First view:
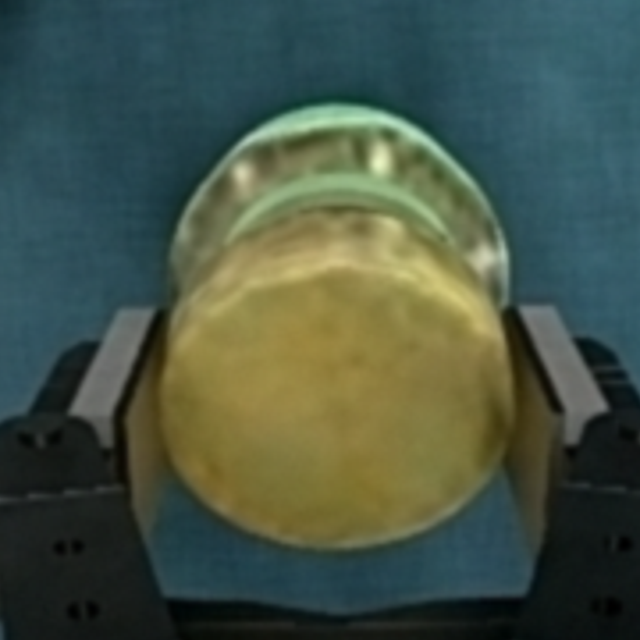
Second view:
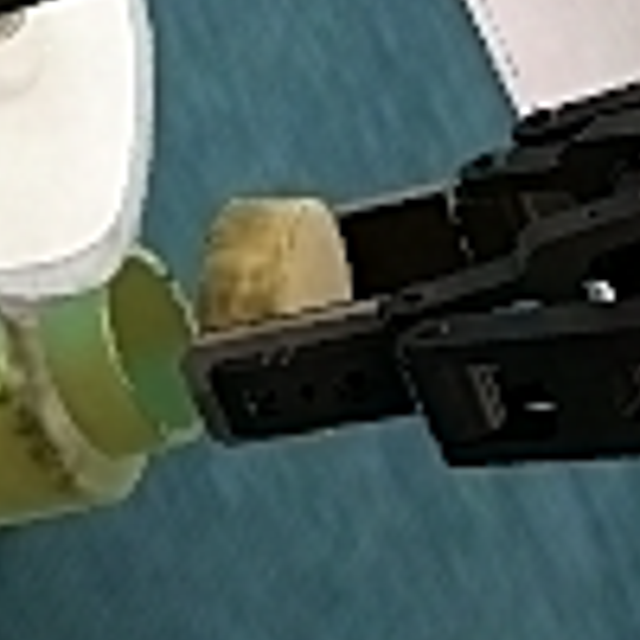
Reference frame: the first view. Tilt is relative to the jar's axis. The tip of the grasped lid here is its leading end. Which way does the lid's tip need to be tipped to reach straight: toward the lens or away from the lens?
Away from the lens, by 15.1°.

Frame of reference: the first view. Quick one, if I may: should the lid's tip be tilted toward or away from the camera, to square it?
Away
